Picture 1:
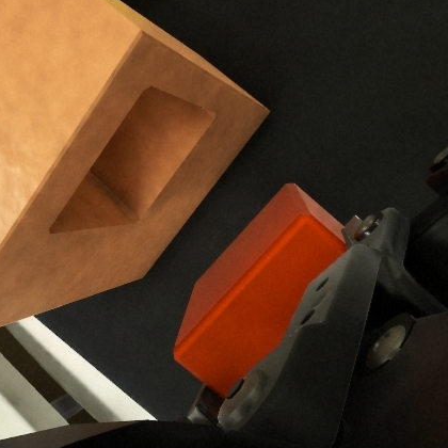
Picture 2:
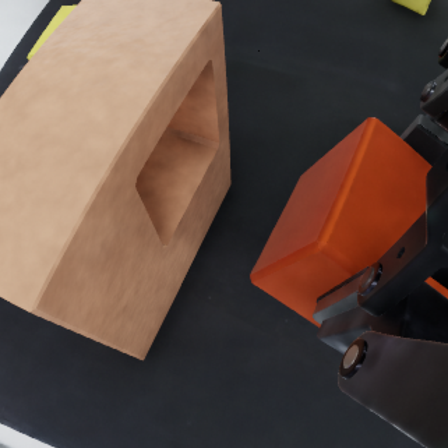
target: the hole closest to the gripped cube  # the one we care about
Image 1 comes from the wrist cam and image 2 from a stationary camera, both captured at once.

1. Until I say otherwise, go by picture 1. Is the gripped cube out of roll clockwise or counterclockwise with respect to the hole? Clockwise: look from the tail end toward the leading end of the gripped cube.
Clockwise
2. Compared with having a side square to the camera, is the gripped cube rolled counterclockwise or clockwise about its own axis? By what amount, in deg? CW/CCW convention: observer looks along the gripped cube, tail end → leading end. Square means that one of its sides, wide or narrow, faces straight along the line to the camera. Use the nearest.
14.6° counterclockwise
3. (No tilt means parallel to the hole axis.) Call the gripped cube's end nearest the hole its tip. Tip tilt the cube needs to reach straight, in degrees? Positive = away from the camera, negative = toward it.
+18.8°
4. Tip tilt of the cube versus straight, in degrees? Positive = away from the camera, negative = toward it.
-18.8°
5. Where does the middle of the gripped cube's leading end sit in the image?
[237, 255]
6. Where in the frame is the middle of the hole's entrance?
[141, 167]
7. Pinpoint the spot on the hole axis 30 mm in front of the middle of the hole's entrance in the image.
[210, 230]
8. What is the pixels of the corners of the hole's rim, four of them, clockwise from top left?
[147, 84], [217, 114], [138, 222], [45, 234]
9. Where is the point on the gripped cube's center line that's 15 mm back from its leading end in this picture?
[276, 288]
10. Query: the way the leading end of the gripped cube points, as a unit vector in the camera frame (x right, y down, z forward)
[-0.76, -0.65, -0.07]
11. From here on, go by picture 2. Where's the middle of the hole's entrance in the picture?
[186, 159]
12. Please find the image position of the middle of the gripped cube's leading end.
[306, 200]
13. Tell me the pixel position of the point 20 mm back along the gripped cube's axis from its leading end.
[355, 236]
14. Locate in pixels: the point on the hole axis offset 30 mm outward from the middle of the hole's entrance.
[272, 190]
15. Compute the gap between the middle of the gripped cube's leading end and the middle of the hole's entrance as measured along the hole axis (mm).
41
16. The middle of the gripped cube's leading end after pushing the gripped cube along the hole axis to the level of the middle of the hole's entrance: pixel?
[186, 155]
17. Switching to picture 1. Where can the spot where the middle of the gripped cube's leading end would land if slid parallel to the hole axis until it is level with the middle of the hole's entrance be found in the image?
[139, 165]
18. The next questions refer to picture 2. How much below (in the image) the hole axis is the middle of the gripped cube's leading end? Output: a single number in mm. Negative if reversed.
-1
